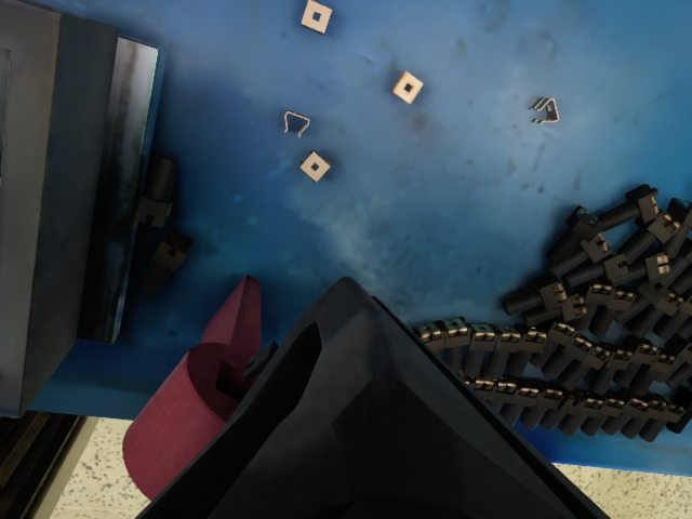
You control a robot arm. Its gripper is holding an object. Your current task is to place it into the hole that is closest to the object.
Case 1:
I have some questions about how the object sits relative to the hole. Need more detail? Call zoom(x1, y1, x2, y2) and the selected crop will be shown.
zoom(160, 369, 310, 519)
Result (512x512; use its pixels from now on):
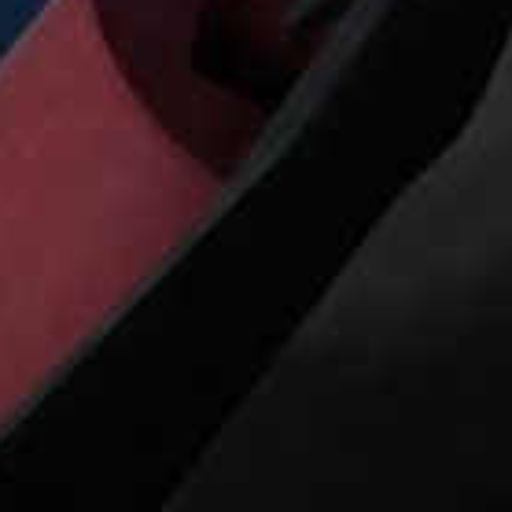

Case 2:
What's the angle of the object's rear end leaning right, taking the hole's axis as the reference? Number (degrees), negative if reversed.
9

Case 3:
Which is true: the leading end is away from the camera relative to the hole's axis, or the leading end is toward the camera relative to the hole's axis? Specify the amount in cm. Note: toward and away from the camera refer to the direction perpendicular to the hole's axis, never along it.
toward, 0.29 cm

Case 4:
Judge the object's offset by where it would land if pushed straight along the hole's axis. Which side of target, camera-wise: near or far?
Near.

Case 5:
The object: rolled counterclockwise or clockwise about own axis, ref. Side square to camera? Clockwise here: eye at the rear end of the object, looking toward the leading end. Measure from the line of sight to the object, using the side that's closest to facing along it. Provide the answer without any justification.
counterclockwise

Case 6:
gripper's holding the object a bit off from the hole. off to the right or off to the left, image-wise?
to the right

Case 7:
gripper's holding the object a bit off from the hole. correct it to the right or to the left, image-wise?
to the left

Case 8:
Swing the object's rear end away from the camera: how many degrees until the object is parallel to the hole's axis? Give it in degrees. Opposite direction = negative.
1

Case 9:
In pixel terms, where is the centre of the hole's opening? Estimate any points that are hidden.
(282, 63)

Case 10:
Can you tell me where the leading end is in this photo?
(345, 54)

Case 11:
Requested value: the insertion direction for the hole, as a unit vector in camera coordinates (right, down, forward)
[-0.63, 0.75, 0.20]

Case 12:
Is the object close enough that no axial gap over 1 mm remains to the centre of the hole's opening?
no

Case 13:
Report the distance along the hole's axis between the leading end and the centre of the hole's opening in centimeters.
0.52 cm

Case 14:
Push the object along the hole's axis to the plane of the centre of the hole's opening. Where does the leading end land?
(299, 108)
